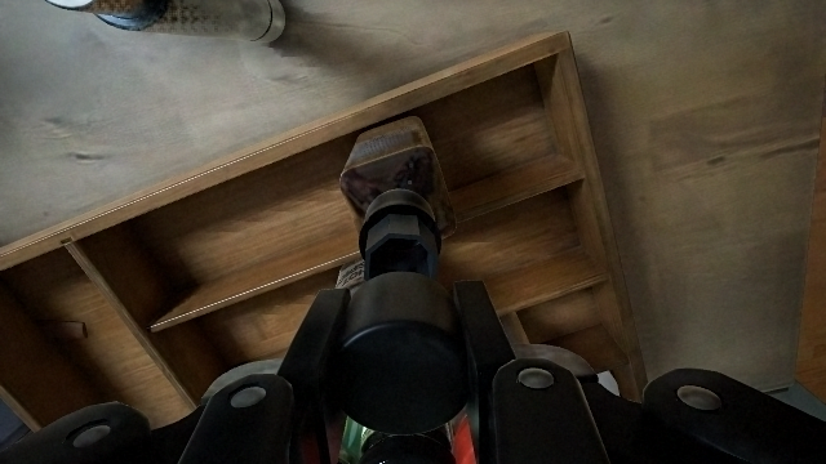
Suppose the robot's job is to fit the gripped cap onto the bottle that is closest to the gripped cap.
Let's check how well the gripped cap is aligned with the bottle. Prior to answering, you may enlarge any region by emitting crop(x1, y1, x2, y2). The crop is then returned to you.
crop(300, 204, 560, 464)
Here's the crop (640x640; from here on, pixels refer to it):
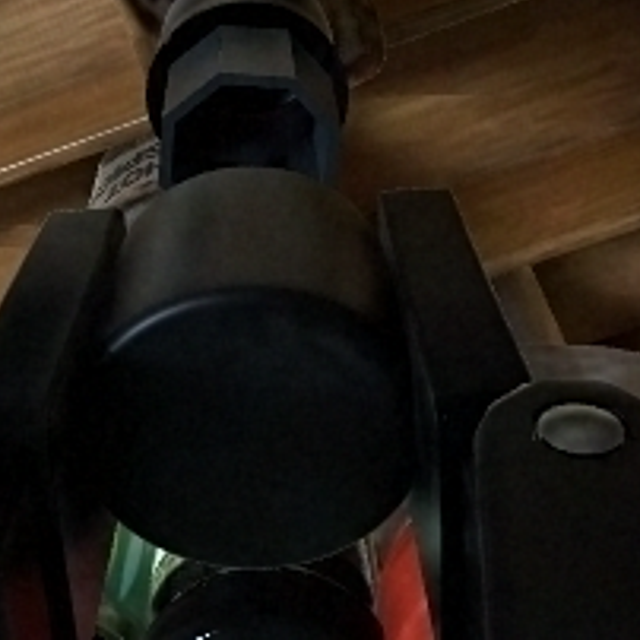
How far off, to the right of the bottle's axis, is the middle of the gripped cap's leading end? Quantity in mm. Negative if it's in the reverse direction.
0
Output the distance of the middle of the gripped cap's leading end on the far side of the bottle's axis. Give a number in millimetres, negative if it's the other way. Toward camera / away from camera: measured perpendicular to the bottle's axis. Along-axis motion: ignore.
2
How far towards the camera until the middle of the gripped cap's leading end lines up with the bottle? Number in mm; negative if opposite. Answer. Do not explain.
2
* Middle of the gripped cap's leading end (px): (252, 290)
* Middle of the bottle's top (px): (249, 157)
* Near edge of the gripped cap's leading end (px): (248, 165)
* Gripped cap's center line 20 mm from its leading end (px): (251, 438)
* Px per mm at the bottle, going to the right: 8.8
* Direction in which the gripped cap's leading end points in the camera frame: [-0.02, -0.37, 0.93]
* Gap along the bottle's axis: 24 mm
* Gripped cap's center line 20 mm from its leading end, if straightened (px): (256, 437)
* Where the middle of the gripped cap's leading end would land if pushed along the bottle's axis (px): (249, 170)
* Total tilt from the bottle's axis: 1°
